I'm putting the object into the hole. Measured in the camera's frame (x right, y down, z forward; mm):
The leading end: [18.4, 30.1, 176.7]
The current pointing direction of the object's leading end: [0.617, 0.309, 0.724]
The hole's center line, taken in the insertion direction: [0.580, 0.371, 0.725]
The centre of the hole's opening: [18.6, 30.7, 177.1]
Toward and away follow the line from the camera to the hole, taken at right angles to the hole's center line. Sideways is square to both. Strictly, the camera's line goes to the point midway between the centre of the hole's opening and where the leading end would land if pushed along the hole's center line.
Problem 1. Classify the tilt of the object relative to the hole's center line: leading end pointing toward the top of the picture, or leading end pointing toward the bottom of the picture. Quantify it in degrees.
up, 4°
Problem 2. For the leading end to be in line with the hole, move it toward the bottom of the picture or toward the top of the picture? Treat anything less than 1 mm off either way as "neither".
neither
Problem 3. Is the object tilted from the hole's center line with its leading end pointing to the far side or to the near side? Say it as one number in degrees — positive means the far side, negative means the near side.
-1
